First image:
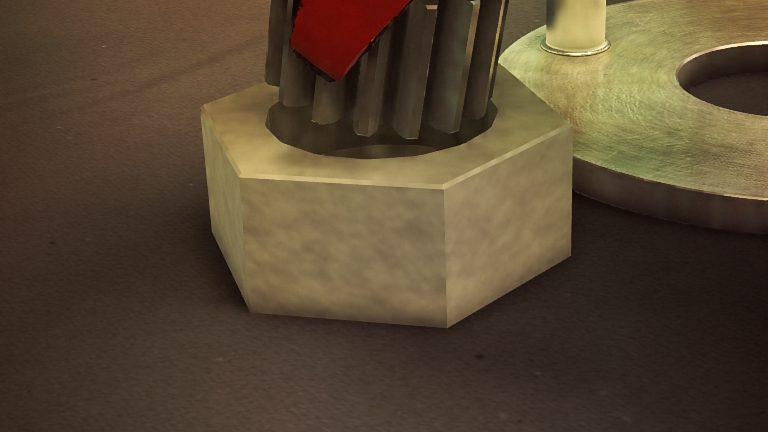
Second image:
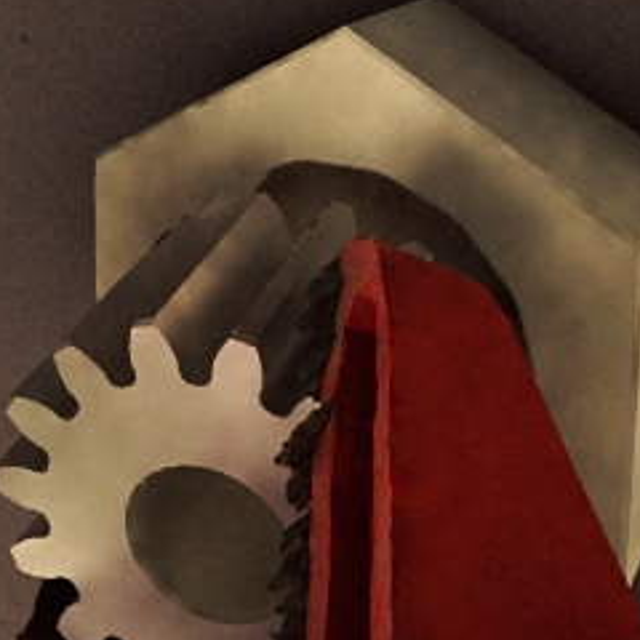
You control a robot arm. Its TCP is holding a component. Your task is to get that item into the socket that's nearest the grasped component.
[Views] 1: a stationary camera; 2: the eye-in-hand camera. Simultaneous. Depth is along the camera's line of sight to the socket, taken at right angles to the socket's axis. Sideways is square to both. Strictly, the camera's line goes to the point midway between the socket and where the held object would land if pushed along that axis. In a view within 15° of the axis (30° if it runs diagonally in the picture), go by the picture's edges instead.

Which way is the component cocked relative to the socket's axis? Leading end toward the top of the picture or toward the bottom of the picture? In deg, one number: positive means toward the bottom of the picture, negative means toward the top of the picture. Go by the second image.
-10.9

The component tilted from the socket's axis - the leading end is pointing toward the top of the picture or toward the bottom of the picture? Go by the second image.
up

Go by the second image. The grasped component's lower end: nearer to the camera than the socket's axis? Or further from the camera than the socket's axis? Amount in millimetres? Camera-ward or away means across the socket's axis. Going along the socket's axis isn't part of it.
0.1 mm further

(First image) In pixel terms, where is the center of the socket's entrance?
(381,113)

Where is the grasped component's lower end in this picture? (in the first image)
(378,84)

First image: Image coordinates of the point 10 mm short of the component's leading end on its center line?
(384,35)

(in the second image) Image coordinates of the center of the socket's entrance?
(335,361)

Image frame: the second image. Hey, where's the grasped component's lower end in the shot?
(308,381)

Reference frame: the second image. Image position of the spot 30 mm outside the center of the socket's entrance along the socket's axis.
(186,493)

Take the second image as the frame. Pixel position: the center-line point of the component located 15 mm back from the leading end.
(254,471)

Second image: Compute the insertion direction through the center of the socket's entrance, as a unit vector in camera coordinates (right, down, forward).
[0.47, -0.15, 0.87]

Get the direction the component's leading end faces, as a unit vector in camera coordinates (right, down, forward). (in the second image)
[0.36, -0.30, 0.88]

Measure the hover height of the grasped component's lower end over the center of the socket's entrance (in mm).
5.8

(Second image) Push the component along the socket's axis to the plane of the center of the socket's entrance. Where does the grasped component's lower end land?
(332,360)

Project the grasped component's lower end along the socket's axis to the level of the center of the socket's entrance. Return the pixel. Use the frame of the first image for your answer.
(379,113)
